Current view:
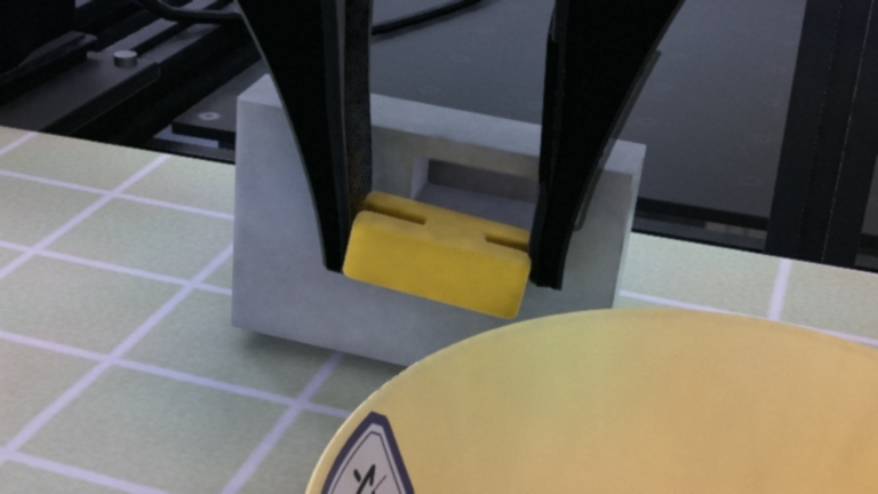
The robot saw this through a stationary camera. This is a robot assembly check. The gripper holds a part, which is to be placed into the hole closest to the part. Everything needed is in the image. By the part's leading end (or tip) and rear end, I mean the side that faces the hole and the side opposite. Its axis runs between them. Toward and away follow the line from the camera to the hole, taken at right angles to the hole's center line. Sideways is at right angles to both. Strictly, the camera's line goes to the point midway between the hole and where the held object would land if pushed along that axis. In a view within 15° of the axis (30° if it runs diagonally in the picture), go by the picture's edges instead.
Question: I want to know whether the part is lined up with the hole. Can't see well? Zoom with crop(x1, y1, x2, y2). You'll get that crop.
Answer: crop(230, 20, 660, 450)
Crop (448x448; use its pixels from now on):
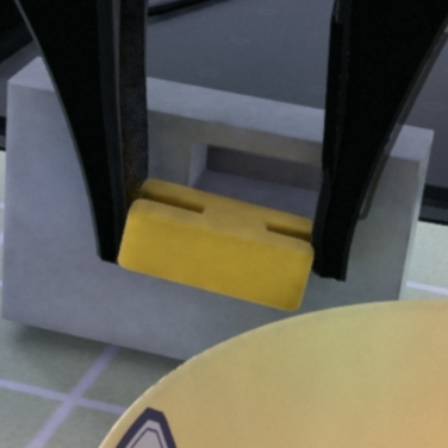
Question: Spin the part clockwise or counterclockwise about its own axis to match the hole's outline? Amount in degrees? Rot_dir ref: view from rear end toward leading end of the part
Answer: 6.6° counterclockwise
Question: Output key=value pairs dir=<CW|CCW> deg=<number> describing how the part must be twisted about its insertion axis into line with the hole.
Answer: dir=CCW deg=6.6
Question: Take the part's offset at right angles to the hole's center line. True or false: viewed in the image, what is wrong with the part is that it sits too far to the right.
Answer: False
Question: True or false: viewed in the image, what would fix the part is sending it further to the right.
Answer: True
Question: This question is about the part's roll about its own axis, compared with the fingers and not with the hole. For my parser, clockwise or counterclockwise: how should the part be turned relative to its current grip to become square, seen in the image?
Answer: counterclockwise
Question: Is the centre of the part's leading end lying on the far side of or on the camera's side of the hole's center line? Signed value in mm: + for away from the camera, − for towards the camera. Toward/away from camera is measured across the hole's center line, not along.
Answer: 5
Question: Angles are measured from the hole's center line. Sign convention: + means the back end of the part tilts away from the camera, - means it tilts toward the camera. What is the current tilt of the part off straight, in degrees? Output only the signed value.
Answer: -10.7
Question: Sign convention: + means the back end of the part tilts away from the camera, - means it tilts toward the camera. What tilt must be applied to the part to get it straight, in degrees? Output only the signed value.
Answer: +10.7
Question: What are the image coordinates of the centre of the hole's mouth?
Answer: (273, 184)
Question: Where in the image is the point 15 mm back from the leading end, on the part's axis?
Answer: (218, 249)
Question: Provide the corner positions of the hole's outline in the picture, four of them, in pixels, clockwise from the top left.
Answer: (192, 140), (363, 174), (355, 228), (187, 194)
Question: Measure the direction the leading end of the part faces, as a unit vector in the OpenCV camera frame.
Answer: [0.10, -0.31, 0.94]
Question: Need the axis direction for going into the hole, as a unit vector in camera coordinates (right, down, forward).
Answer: [0.26, -0.42, 0.87]
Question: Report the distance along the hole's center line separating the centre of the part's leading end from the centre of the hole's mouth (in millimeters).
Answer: 16
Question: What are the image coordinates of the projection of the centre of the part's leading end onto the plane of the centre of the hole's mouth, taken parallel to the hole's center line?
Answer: (246, 191)
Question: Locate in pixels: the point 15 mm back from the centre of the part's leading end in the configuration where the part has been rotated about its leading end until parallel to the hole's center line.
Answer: (204, 257)
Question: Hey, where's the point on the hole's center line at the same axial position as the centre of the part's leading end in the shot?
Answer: (254, 216)
